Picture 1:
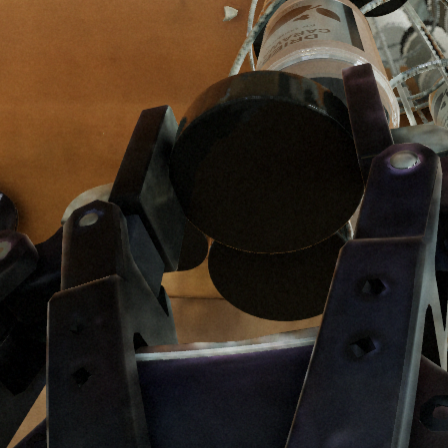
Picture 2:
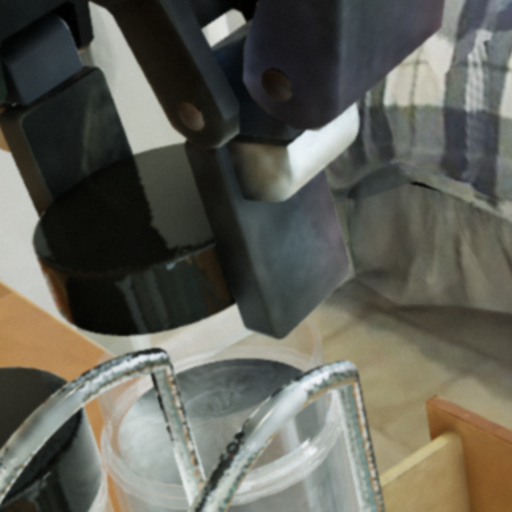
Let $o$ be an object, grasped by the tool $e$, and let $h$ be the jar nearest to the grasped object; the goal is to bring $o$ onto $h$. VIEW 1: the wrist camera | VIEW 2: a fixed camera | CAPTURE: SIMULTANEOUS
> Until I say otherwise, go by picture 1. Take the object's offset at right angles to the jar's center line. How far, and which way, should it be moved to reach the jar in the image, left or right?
13.5 mm right
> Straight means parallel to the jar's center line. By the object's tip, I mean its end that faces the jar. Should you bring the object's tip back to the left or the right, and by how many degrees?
The right, 3°
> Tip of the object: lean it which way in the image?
Right
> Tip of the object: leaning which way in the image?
Left
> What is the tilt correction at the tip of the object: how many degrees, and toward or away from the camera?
5° away from the camera
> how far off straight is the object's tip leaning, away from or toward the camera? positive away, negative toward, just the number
-5°
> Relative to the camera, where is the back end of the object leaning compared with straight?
Away from the camera
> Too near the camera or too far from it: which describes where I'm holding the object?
Too near the camera.
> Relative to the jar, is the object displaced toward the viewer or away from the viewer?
Toward the viewer
